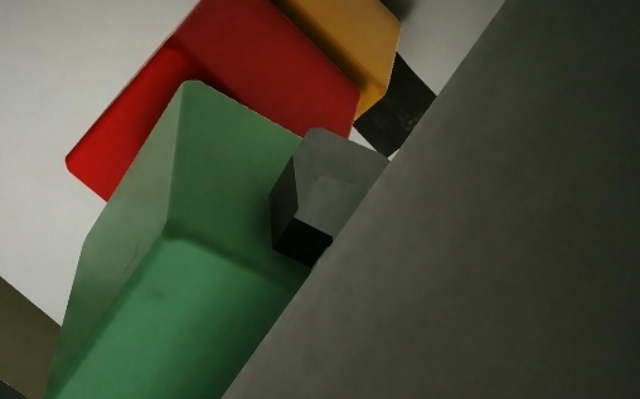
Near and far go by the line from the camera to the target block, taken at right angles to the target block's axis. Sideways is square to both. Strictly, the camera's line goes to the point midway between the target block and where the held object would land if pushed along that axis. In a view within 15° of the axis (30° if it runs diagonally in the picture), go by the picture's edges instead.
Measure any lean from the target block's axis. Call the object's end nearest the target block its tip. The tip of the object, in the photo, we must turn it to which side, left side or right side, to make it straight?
right

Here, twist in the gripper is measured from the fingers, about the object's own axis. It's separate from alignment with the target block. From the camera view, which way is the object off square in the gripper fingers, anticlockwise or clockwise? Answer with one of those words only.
clockwise

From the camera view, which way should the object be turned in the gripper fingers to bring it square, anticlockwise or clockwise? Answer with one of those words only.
anticlockwise

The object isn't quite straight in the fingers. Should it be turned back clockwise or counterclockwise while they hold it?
It should be turned back counterclockwise, 6 degrees.

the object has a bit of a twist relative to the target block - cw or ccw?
ccw

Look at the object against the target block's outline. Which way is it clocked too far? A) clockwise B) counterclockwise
B

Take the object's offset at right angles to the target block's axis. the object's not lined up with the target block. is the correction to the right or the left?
to the left

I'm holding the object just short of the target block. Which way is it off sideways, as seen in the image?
Right.

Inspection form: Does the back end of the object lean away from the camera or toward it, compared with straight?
The back end leans 7° toward the camera.
